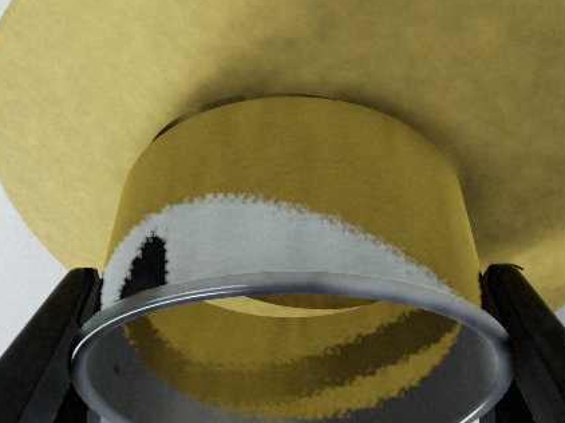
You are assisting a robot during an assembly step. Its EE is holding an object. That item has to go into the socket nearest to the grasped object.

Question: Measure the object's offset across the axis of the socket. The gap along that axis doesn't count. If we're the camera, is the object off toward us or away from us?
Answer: toward us

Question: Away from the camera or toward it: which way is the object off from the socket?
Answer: toward

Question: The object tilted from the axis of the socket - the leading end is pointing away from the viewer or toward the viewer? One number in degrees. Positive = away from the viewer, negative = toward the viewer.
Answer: 1.4

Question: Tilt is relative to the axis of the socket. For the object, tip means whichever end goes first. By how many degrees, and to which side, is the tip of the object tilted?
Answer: 7.9° to the left

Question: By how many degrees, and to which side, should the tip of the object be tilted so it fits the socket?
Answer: 7.9° to the right
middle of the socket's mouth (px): [296, 222]
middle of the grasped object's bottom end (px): [291, 230]
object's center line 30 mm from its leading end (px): [291, 373]
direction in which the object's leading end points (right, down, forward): [0.00, -0.63, 0.77]
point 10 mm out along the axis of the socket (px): [289, 262]
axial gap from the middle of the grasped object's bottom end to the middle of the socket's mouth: 0.0054 m
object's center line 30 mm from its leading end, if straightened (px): [265, 372]
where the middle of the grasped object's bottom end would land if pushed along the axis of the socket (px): [295, 209]
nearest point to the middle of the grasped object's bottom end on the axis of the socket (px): [292, 243]
